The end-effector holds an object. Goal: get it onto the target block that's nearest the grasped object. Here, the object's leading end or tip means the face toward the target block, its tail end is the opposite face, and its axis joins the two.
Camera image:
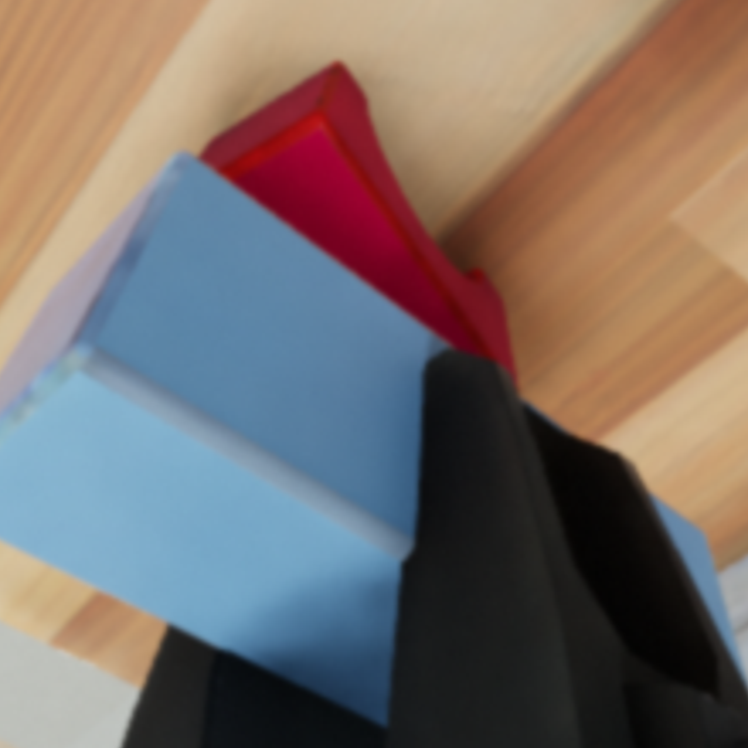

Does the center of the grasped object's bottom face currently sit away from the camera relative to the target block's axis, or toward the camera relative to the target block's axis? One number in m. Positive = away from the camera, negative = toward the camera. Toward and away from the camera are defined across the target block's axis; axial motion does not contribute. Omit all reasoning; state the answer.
-0.001
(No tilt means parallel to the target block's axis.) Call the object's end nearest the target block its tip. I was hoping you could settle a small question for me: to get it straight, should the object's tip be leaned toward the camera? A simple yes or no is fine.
No
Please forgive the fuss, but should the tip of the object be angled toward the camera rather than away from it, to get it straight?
No
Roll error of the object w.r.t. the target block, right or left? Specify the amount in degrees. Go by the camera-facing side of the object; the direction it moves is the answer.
14° left
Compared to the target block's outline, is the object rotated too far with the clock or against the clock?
against
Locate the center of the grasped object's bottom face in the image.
(402, 417)
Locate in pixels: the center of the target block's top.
(347, 309)
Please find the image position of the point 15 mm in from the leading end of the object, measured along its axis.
(396, 523)
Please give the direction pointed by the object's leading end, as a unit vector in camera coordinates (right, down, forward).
[0.10, -0.58, 0.81]
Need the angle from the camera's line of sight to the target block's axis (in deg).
35
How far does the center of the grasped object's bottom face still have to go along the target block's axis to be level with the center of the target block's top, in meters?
0.024 m
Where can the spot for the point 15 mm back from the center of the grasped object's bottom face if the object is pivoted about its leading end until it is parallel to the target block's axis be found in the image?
(399, 510)
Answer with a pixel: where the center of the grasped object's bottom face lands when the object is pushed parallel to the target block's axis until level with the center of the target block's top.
(406, 310)
